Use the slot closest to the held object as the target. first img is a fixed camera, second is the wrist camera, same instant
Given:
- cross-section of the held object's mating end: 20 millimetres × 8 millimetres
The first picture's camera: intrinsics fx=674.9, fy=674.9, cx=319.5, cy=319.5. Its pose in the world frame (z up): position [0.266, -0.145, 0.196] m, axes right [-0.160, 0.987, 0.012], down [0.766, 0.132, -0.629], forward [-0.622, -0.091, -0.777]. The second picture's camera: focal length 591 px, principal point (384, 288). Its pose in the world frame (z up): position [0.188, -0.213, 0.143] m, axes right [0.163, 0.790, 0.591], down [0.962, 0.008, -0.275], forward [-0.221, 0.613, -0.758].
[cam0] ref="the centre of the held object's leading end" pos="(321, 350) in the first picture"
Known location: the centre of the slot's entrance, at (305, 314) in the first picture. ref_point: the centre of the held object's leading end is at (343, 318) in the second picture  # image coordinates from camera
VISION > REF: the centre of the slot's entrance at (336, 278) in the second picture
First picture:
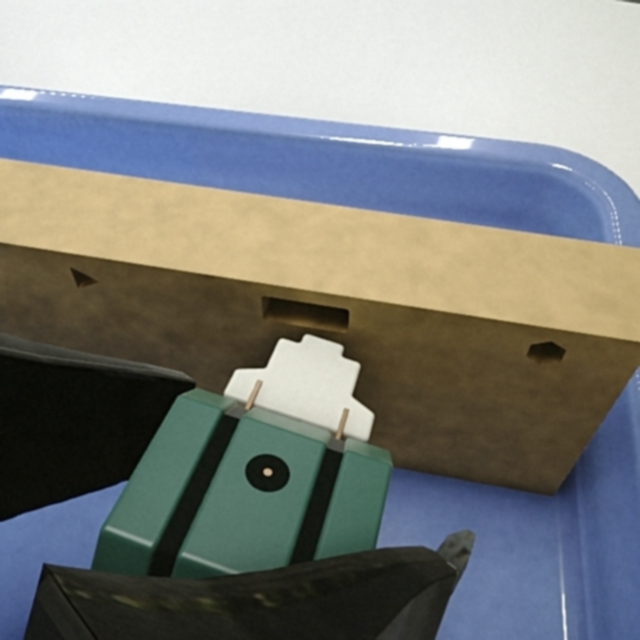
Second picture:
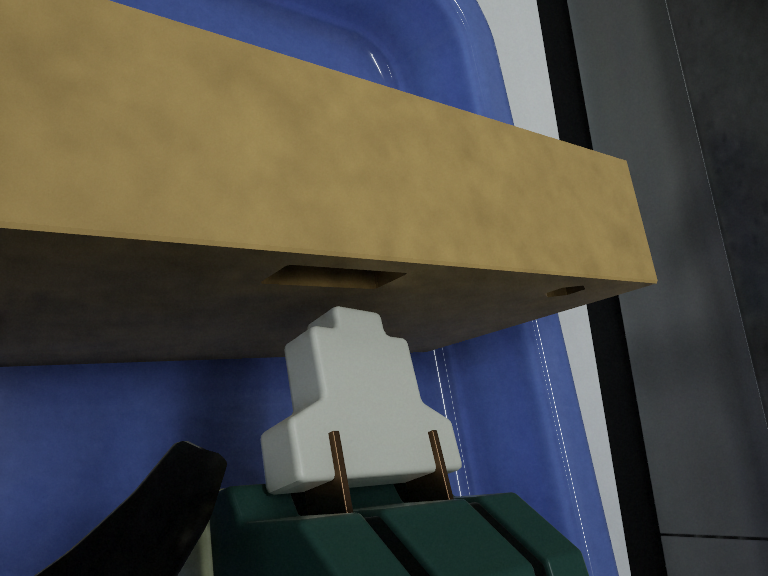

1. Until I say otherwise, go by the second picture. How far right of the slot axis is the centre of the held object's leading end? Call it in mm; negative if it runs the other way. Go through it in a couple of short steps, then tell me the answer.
Leading end at (343, 318), slot at (336, 278)
Gap along the axis ≈ 4.5 mm
Pushed straight in, it lands at (340, 291)
Its miss has a component of 2.1 px right
Scale that way ≈ 6.36 px/mm
Offset = 2.1 / 6.36 = 0.3 mm
Answer: 0.3
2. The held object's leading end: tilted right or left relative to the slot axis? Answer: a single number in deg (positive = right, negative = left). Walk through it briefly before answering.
Leading end at (343, 318)
30 mm back along its center line: (380, 510)
If it were straight, that would be at (367, 512)
The difference has a component of 12.9 px right
At about 6.87 px/mm, that's 12.9 / 6.87 = 1.9 mm
Its rear end leans asin(1.9 / 30) = 4° that way, so its leading end points left
Answer: -4
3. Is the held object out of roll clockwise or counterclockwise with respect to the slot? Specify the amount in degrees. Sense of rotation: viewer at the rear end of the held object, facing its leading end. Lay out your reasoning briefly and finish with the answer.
Across its leading end, its midline runs from (318, 314) to (366, 321)
Matched to the slot, that would run from (316, 316) to (368, 320)
So it's rolled about 8° clockwise
Answer: clockwise, 8 degrees
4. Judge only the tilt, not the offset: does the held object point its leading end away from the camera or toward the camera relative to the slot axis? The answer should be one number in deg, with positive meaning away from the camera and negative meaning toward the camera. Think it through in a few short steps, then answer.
If it were straight, the held object would be seen about 78° from end-on
It's seen about 67° from end-on
Its rear end leans 78 - 67 = 11° toward the camera, so its leading end points away from the camera
Answer: 11
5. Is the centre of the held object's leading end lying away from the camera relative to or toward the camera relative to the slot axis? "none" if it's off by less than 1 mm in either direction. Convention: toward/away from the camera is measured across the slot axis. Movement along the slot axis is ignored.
away
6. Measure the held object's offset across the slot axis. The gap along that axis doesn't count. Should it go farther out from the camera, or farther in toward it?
Farther in toward the camera, 8.6 mm.
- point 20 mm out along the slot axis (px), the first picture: (286, 383)
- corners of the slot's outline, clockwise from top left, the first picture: (261, 295), (349, 309), (347, 333), (263, 319)
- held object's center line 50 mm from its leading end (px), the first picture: (256, 523)
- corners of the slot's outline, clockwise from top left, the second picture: (258, 283), (287, 264), (409, 273), (375, 289)
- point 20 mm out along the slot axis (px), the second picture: (352, 412)
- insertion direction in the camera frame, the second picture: [-0.14, -0.96, 0.24]
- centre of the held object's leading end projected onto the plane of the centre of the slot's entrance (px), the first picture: (325, 335)
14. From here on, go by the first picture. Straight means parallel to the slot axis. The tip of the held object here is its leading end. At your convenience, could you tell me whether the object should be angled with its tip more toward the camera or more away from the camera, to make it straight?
Toward
